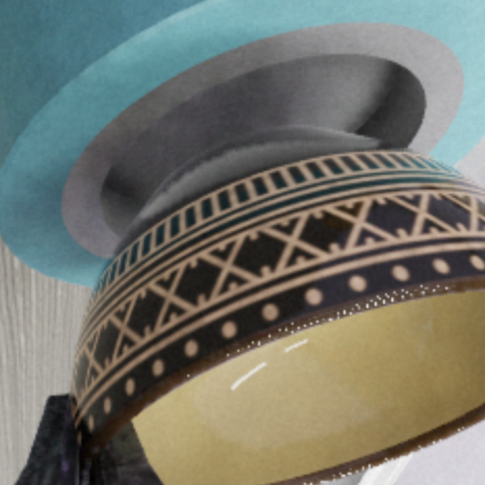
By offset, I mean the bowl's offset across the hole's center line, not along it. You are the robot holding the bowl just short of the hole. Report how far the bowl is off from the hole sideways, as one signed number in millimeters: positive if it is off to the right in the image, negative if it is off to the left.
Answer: -5.5 mm
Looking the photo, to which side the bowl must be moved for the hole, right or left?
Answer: Right
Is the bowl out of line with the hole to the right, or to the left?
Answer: left
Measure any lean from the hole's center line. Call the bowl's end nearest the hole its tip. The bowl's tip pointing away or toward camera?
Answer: away
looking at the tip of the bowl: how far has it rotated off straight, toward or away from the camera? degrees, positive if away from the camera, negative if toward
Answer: +5.9°
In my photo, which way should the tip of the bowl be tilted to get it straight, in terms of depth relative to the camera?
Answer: Toward the camera
